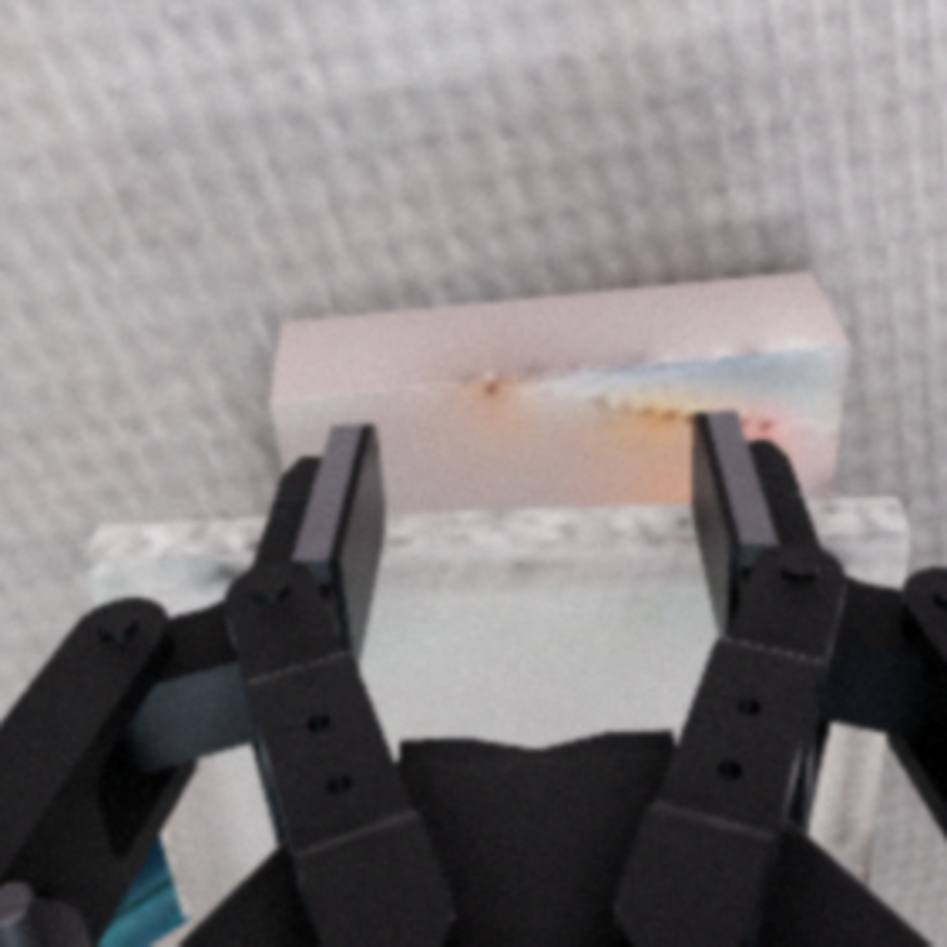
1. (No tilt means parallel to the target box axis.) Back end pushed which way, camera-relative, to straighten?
Away from the camera.
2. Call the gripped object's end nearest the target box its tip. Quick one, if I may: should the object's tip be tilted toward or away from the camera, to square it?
Toward
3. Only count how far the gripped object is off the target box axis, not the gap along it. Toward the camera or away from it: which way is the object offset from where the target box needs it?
Toward
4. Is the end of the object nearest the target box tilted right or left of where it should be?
right
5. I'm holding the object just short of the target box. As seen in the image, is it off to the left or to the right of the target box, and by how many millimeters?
To the left, 15.8 mm
